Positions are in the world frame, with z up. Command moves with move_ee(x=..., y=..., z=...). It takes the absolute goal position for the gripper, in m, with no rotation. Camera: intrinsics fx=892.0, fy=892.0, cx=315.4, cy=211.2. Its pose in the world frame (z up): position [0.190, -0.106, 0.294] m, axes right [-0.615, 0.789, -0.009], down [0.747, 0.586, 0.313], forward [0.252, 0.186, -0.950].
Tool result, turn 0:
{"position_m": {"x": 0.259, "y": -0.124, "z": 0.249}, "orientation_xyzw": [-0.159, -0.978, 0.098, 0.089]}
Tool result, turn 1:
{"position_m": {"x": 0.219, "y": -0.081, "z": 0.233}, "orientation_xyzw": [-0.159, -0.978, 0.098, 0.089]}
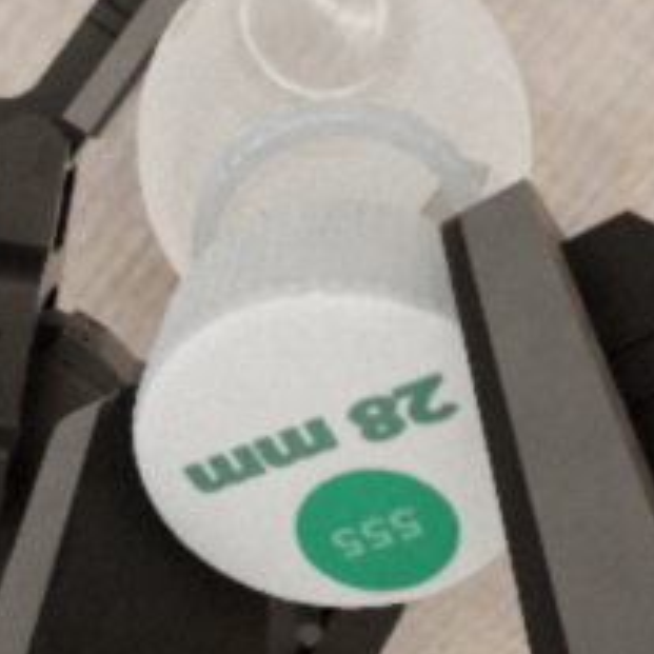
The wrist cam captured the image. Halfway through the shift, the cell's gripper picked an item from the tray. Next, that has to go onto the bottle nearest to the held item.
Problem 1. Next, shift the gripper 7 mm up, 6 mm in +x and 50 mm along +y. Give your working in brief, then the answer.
Now at {"x": 0.219, "y": -0.081, "z": 0.233}
Move by {"x": 0.006, "y": 0.050, "z": 0.007}
x: 0.219 + 0.006 = 0.225
y: -0.081 + 0.050 = -0.031
z: 0.233 + 0.007 = 0.240
=> move_ee(x=0.225, y=-0.031, z=0.240)
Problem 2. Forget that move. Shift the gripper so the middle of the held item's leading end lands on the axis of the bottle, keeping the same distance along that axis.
move_ee(x=0.217, y=-0.082, z=0.233)
